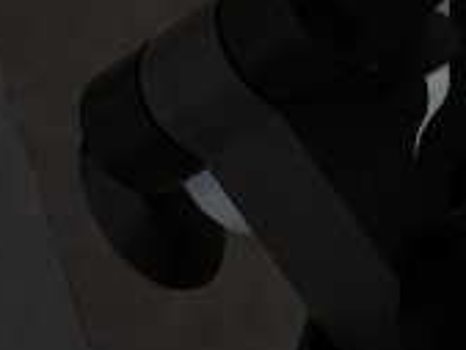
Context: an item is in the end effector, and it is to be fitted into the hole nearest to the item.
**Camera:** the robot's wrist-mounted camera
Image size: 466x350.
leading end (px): [249, 141]
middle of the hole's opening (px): [155, 198]
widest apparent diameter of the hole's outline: 198 px
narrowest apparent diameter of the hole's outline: 117 px
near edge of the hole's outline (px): [103, 234]
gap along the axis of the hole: 17.8 mm
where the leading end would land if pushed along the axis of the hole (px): [182, 186]
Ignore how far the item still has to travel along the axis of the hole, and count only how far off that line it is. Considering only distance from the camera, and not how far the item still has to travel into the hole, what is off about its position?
It is too far from the camera
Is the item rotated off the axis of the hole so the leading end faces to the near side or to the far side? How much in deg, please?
24° to the far side
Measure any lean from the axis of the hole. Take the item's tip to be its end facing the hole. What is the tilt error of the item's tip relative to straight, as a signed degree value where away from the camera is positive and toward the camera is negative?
+24°
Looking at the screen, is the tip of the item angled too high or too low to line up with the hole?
Too high
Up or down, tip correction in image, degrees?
Down 7°
